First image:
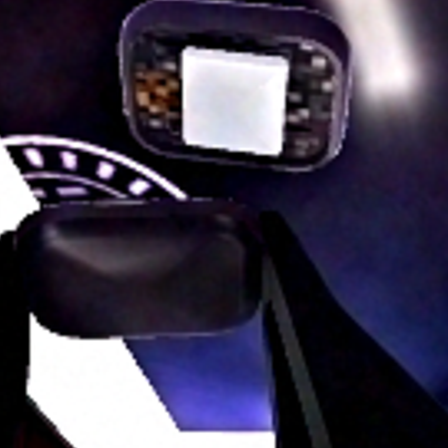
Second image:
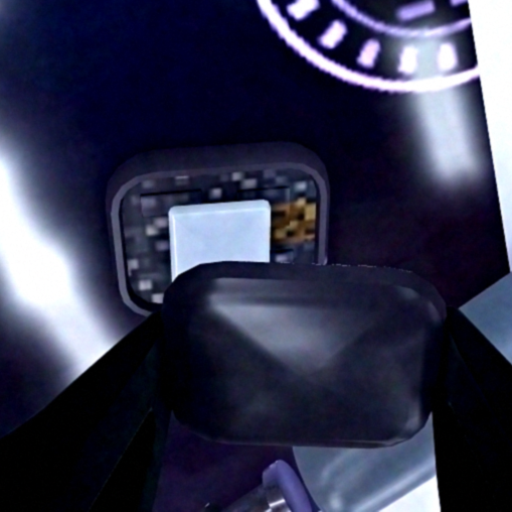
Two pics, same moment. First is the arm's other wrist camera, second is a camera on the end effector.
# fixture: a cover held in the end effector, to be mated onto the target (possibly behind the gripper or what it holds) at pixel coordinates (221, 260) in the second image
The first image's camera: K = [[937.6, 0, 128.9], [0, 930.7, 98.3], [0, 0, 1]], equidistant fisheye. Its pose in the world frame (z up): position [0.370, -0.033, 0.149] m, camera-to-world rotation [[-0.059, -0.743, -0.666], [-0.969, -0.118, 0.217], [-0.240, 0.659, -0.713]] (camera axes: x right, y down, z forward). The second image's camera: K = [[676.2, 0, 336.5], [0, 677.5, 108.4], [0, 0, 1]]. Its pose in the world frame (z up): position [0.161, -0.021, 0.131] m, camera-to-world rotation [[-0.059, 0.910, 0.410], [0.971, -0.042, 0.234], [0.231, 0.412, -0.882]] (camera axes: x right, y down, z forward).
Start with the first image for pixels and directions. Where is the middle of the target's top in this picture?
[232, 109]

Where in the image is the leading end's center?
[141, 267]

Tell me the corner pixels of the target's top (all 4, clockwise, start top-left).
[179, 55], [287, 67], [280, 159], [182, 146]

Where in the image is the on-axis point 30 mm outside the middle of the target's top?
[203, 225]

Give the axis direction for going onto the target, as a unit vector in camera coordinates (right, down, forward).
[0.24, -0.66, 0.71]

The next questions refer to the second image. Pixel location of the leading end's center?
[303, 353]

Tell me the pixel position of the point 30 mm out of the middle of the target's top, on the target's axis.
[236, 371]

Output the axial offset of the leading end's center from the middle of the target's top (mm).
35.4 mm

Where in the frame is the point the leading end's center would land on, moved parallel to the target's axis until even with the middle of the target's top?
[270, 225]

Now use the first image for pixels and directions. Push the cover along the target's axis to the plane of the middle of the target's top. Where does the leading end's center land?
[182, 130]

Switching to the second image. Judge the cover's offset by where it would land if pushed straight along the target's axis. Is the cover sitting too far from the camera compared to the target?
No

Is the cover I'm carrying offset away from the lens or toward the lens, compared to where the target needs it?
It's offset toward the lens.

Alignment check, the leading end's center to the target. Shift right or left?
left

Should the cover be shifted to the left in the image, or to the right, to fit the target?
It should be shifted to the left.

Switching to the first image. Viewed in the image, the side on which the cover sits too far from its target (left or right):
Left

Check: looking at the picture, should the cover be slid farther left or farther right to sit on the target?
Farther right
